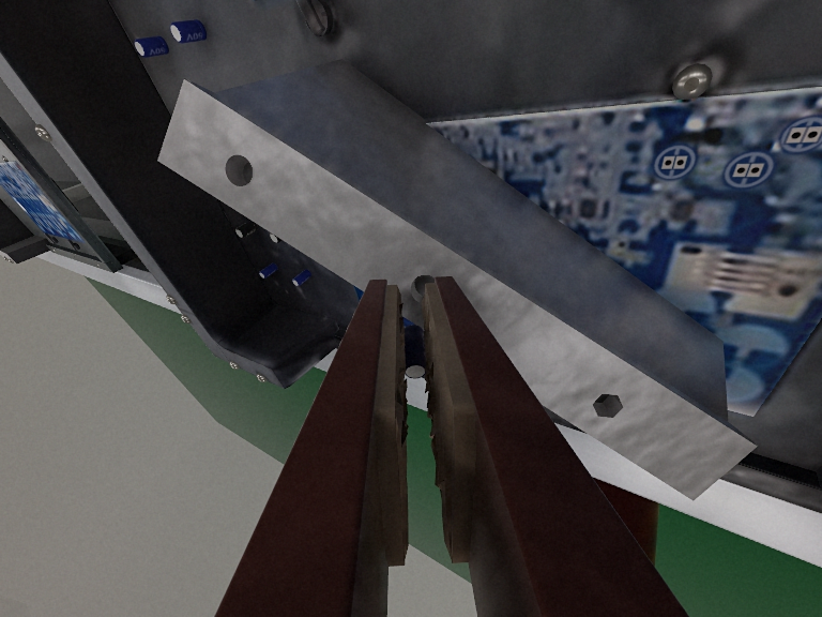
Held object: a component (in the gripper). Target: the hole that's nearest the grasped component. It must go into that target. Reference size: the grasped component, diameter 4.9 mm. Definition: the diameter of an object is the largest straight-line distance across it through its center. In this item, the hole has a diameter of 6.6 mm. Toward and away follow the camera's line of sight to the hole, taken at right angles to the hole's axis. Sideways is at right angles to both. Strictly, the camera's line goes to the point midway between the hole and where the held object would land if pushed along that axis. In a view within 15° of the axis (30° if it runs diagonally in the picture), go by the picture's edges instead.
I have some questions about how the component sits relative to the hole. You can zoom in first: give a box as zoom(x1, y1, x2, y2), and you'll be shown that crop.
zoom(320, 210, 500, 390)
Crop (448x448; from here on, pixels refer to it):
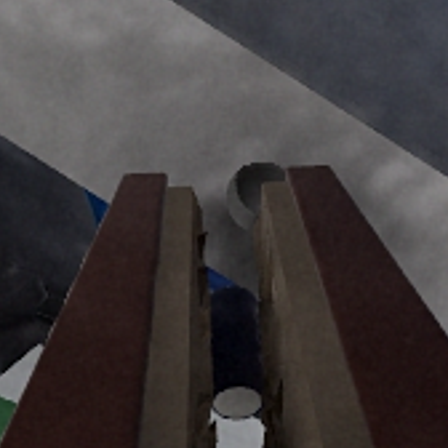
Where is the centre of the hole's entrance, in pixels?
[262, 198]
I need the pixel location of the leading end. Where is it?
[231, 302]
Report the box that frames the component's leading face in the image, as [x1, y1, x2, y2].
[202, 281, 260, 322]
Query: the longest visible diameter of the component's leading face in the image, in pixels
58 px
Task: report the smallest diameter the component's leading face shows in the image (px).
41 px
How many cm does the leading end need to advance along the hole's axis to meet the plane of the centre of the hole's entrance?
Unclear when looking along the axis: roughly 0.00 to 1.00 cm. A look from the side would settle it.
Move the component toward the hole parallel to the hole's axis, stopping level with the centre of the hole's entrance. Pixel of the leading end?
[240, 282]
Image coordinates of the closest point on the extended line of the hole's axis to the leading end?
[254, 212]
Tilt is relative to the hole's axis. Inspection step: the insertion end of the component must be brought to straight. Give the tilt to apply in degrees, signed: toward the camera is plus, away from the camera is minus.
-21°
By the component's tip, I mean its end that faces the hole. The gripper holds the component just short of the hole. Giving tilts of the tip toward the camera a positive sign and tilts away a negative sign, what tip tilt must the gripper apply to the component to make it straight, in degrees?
-21°
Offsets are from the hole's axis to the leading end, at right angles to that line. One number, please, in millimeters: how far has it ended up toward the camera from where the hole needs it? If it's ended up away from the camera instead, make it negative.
-8.1 mm
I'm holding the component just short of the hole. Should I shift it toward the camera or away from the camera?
I should shift it toward the camera.
